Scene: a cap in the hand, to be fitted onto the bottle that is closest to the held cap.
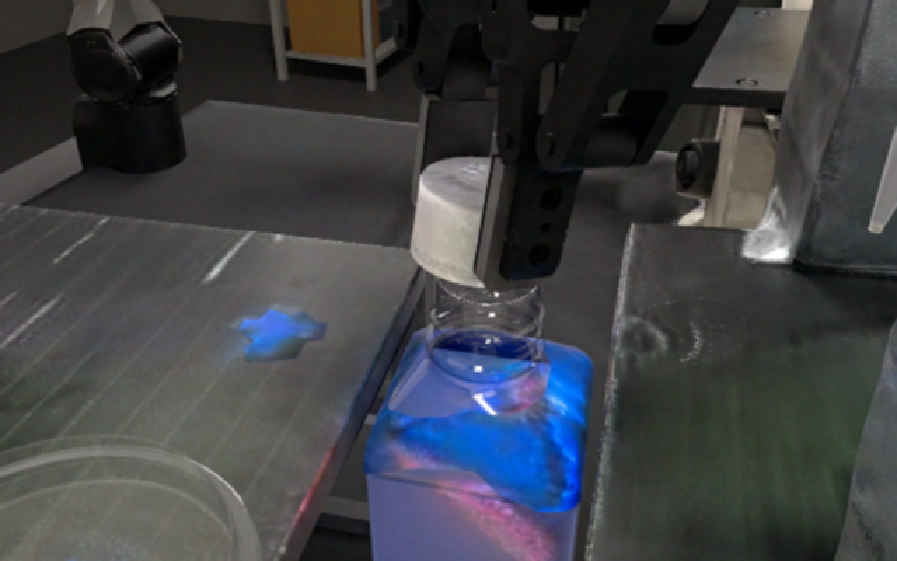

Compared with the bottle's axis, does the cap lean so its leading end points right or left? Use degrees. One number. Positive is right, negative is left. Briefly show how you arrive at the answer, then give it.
Leading end at (478, 253)
20 mm back along its center line: (486, 192)
If it were straight, that would be at (478, 192)
The difference has a component of 7.1 px right
At about 3.47 px/mm, that's 7.1 / 3.47 = 2.0 mm
Its top leans asin(2.0 / 20) = 6° that way, so its leading end points left
Answer: -6

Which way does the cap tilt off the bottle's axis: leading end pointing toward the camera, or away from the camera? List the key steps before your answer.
If it were straight, the cap would be seen about 60° from end-on
It's seen about 62° from end-on
Its top leans 62 - 60 = 2° away from the camera, so its leading end points toward the camera
Answer: toward

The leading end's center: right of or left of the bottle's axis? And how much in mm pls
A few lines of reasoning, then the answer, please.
Leading end at (478, 253), bottle at (488, 275)
Gap along the axis ≈ 8.8 mm
Pushed straight on, it lands at (477, 278)
Its miss has a component of 10.8 px left
Scale that way ≈ 3.25 px/mm
Offset = 10.8 / 3.25 = 3.3 mm
Answer: 3.3 mm left

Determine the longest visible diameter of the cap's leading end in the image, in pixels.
135

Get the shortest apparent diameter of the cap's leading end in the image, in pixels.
63

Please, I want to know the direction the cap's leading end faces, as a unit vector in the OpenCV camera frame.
[-0.10, 0.86, 0.50]
